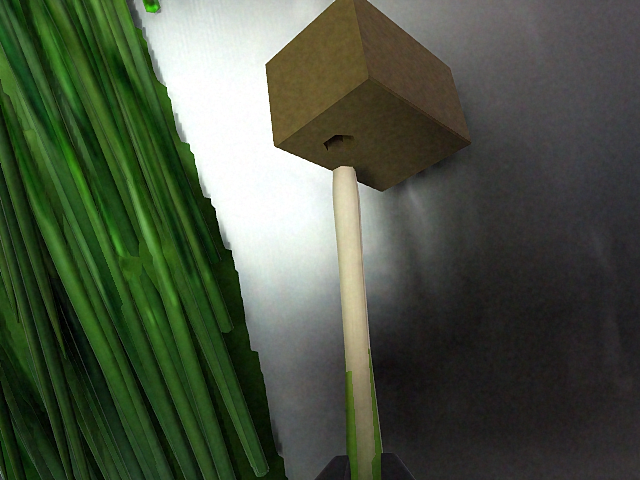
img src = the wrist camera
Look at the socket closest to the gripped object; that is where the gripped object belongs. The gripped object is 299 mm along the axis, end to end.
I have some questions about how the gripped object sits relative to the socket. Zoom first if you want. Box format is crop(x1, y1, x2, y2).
crop(230, 90, 430, 290)
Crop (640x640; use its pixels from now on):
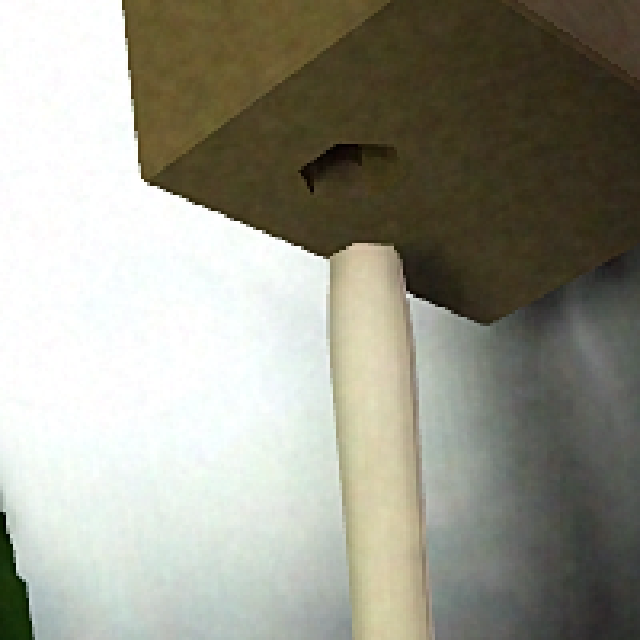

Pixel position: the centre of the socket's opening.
(353, 172)

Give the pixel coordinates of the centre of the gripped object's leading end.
(364, 245)

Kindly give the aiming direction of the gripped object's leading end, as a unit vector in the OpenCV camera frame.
[-0.05, -0.95, 0.32]

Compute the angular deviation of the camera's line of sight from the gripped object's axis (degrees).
63°

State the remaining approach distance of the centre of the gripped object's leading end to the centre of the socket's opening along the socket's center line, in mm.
7.1 mm

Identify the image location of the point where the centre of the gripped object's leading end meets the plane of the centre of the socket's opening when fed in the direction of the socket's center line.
(352, 171)

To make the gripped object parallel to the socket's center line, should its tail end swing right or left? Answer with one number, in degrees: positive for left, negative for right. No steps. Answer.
-5

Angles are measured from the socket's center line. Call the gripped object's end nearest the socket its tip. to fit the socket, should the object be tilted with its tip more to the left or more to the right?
left

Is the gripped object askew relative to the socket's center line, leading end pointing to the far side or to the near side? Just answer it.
Near side
